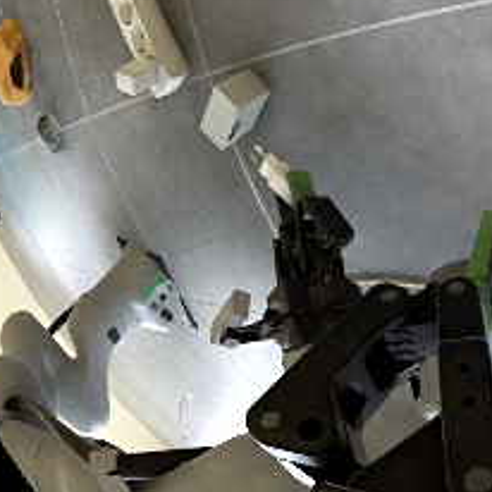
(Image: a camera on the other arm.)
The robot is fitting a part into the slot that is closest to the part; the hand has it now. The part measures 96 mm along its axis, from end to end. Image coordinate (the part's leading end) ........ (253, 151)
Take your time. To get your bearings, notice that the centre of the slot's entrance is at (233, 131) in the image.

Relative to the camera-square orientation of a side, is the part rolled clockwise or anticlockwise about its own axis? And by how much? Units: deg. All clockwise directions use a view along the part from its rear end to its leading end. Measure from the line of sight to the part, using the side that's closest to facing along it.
Hard to tell from this view: somewhere between 69° clockwise and 30° clockwise. I'd look again from closer, or from another side.
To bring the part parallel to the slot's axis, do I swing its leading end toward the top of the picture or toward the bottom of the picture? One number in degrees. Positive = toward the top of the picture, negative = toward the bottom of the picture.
-1
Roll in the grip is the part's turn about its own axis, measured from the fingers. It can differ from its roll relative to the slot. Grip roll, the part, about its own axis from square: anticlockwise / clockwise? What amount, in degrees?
Unclear from this view: probably between 4° clockwise and 35° anticlockwise. I'd look again from closer, or from another side.
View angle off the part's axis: 77°
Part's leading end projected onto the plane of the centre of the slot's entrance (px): (232, 130)
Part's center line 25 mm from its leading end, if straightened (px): (269, 166)
